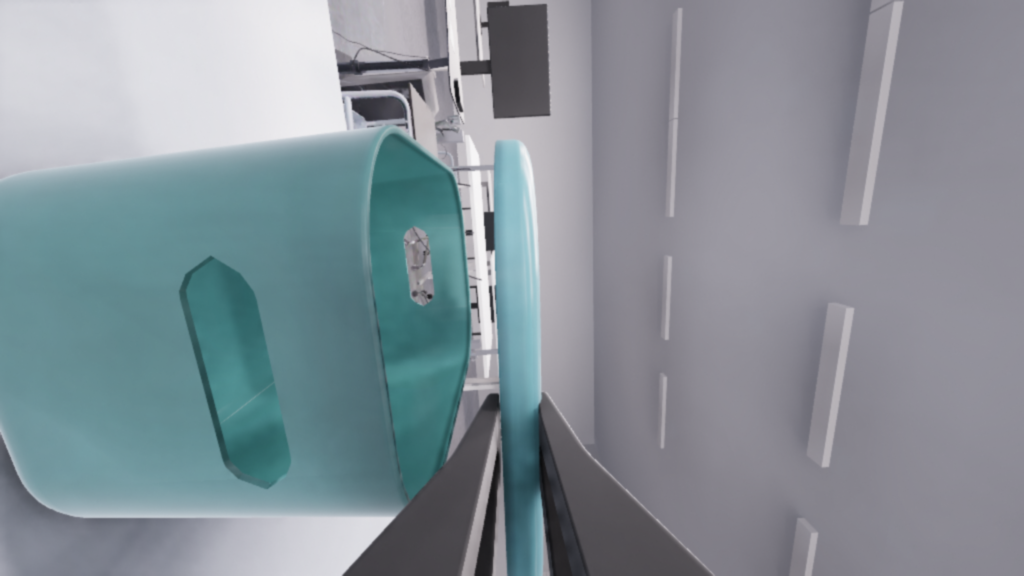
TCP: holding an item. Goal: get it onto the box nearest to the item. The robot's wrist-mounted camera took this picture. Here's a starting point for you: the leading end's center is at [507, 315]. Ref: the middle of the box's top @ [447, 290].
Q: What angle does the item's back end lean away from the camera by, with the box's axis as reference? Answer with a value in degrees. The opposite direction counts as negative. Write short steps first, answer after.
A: If it were straight, the item would be seen about 89° from end-on
It's seen about 89° from end-on
Its back end leans 89 - 89 = 0°
So: 0
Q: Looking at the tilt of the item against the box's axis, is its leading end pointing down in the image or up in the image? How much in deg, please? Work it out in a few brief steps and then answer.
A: Leading end at [507, 315]
10 mm back along its center line: [523, 314]
If it were straight, that would be at [523, 314]
The difference has a component of 0.5 px down in the image
At about 1.61 px/mm, that's 0.5 / 1.61 = 0.3 mm
Its back end leans asin(0.3 / 10) = 2° that way, so its leading end points up in the image
So: 2° up
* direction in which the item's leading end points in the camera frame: [-1.00, 0.03, 0.00]
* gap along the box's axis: 38.2 mm
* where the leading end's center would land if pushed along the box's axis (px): [445, 318]
